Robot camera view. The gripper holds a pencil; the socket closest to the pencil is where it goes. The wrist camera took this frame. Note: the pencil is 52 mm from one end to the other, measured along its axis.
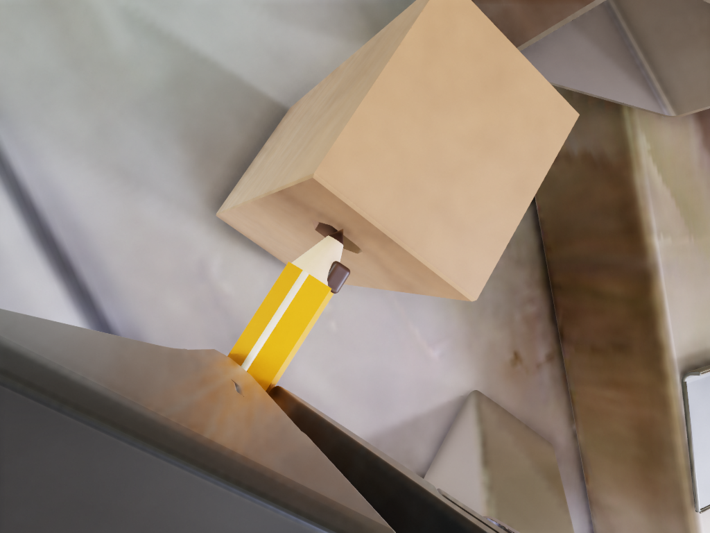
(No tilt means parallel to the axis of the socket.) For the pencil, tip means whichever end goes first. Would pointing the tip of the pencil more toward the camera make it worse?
Yes
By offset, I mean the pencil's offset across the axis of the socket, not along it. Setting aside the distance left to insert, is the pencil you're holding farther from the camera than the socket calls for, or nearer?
Nearer
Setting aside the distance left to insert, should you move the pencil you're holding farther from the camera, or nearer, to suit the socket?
Farther
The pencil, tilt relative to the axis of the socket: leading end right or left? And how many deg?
0 deg
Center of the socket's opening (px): (335, 237)
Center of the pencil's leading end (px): (343, 228)
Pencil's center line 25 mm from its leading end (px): (264, 351)
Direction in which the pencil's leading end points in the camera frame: [0.53, -0.84, 0.09]
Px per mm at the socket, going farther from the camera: 1.2
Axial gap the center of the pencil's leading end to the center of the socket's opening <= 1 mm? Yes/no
Yes
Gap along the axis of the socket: 0 mm
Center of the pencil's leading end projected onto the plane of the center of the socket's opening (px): (343, 228)
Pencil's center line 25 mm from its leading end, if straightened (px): (264, 352)
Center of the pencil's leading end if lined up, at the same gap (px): (335, 237)
